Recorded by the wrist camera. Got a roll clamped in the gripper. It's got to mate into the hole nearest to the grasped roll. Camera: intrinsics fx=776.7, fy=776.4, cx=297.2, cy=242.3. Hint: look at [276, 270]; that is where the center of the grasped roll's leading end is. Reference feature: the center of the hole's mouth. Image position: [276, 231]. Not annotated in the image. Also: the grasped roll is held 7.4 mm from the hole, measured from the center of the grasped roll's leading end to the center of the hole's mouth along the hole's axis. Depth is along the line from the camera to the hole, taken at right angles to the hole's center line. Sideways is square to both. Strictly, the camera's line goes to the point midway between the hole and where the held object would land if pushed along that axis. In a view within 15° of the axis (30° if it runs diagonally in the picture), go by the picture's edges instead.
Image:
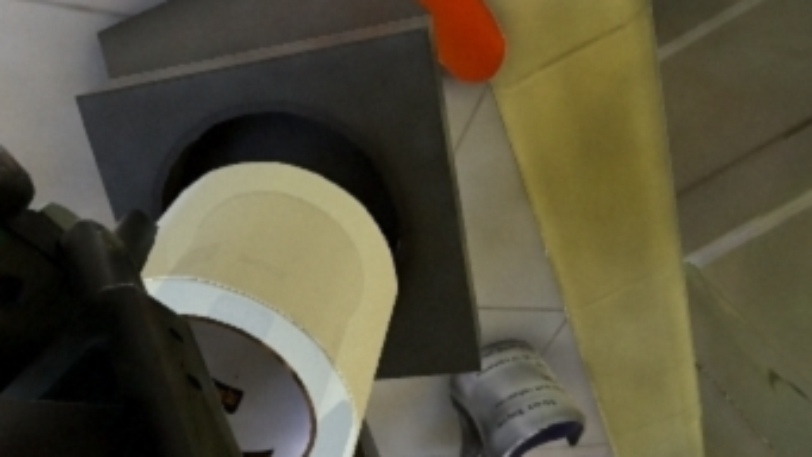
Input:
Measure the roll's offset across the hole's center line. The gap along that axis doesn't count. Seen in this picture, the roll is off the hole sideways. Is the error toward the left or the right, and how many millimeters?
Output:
Toward the right, 4.6 mm
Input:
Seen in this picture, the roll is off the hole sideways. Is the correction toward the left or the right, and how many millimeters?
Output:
Toward the left, 4.6 mm
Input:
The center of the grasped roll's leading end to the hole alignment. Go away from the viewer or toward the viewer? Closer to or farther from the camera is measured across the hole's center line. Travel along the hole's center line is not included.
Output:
Toward
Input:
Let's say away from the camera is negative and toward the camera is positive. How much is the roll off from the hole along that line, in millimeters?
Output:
-5.7 mm
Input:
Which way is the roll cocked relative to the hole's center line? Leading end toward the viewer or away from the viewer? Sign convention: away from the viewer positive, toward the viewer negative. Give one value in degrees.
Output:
-8
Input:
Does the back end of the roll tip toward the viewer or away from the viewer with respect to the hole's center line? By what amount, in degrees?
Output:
8 degrees away
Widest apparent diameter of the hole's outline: 243 px
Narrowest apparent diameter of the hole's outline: 217 px
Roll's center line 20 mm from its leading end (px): [251, 319]
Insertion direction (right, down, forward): [0.20, -0.40, 0.90]
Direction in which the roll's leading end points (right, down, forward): [0.25, -0.51, 0.82]
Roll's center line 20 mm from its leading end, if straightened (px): [255, 310]
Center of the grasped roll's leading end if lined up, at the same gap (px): [269, 243]
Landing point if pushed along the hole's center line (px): [283, 257]
